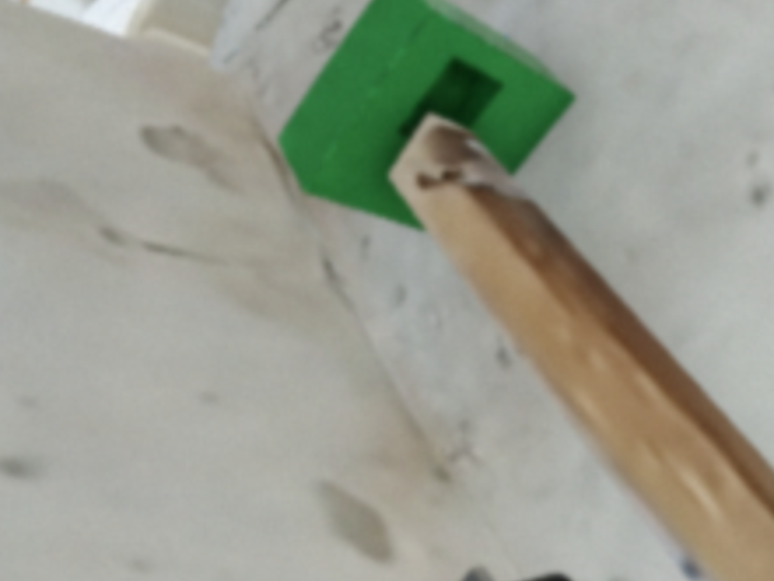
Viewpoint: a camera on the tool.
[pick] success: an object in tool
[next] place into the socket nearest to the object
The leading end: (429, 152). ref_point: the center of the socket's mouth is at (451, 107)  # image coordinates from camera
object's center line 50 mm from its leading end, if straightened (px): (495, 242)
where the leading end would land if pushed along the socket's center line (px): (425, 147)
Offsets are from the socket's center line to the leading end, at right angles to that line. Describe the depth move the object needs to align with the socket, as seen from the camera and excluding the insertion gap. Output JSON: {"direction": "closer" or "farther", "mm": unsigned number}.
{"direction": "closer", "mm": 7.3}
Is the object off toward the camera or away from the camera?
away from the camera
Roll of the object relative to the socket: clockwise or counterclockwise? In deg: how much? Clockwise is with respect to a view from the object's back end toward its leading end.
counterclockwise, 1 degree
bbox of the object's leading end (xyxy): [386, 112, 471, 190]
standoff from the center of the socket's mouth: 3.2 mm
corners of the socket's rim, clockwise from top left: (453, 55), (504, 84), (449, 155), (396, 132)
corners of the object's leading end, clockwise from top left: (429, 112), (471, 131), (429, 190), (386, 173)
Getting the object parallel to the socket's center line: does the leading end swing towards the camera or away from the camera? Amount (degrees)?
towards, 3 degrees
